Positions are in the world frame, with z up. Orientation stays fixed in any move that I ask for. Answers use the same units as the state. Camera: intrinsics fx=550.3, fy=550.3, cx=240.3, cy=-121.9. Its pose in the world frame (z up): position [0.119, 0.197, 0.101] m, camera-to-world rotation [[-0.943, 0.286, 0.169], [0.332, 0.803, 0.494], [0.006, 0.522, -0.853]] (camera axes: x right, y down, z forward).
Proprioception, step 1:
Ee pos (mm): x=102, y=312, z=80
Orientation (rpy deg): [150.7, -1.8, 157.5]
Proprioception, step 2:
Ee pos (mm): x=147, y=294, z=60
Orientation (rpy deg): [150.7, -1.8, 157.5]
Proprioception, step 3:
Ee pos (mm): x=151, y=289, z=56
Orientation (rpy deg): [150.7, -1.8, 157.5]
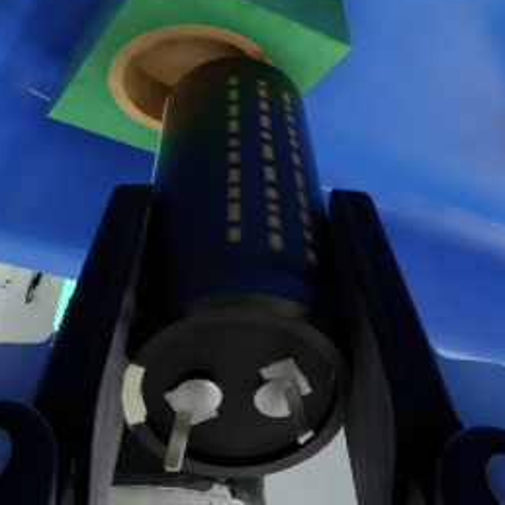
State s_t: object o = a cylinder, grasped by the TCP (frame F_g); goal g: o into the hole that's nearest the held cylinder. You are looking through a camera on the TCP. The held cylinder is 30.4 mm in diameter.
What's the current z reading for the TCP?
56

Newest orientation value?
[150.7, -1.8, 157.5]

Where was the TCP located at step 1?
x=102, y=312, z=80
